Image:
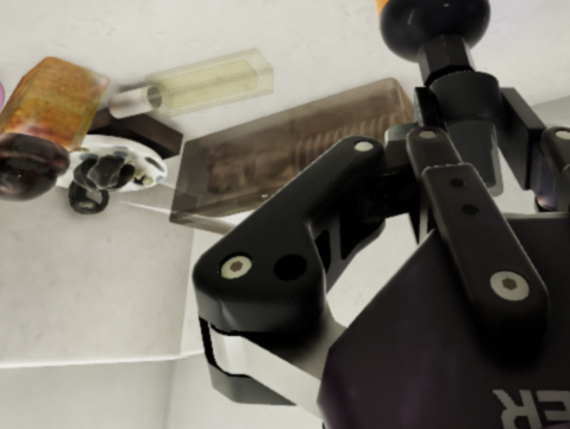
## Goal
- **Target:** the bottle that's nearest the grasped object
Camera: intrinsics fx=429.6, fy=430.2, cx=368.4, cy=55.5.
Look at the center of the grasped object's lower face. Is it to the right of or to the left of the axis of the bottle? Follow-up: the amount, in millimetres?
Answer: 4 mm right
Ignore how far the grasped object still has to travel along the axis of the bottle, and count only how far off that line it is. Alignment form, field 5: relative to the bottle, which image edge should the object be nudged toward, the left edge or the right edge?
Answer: Left edge
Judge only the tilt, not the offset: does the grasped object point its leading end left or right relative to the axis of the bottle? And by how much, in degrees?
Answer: 7° right
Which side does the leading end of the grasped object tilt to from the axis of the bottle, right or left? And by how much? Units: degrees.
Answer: 7° right
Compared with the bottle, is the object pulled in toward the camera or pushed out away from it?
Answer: Pushed out
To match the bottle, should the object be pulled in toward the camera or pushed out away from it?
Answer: Pulled in
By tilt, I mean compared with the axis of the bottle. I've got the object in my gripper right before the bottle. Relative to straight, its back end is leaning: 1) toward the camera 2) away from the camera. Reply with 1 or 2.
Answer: 2
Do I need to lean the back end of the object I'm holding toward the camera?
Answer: Yes.
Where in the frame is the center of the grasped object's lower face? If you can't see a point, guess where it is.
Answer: (463, 86)
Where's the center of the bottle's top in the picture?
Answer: (450, 79)
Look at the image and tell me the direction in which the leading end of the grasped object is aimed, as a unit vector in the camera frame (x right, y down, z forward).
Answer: [-0.02, -0.87, 0.50]
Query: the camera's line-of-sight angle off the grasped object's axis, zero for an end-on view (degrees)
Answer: 65
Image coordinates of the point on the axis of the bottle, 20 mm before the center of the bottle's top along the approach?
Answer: (463, 126)
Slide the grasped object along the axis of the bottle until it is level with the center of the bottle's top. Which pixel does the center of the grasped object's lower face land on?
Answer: (461, 79)
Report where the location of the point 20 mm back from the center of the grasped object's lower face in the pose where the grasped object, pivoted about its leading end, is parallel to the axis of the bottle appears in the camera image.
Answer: (477, 134)
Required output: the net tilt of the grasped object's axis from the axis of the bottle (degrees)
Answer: 8
